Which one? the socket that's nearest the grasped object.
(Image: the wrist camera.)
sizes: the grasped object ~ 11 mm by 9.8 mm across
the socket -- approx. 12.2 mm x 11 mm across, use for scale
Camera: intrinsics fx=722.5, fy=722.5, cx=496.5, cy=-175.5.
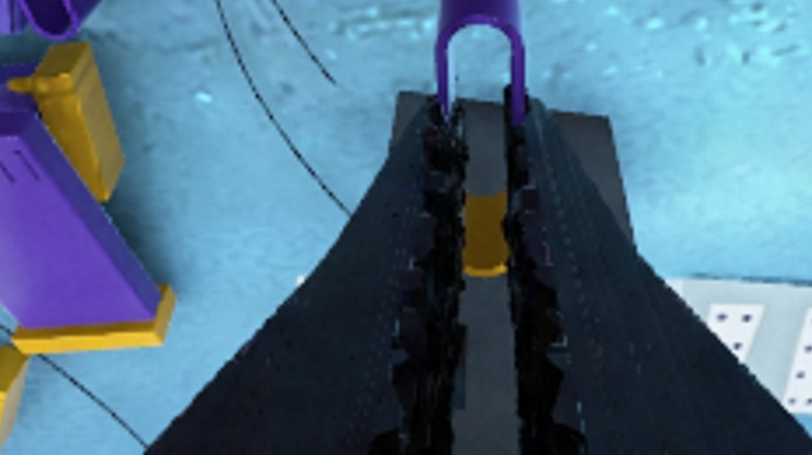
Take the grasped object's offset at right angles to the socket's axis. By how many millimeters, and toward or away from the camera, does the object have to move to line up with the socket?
2.4 mm away from the camera.

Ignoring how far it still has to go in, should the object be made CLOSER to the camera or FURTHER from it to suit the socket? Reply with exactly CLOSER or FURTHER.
FURTHER
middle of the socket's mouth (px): (431, 361)
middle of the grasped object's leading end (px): (484, 238)
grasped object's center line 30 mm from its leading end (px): (480, 57)
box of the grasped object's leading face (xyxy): [457, 203, 511, 278]
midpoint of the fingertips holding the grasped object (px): (482, 131)
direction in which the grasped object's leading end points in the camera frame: [0.01, 0.93, 0.37]
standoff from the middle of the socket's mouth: 31.0 mm
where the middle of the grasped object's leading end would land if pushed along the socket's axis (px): (449, 384)
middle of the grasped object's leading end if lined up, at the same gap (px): (463, 216)
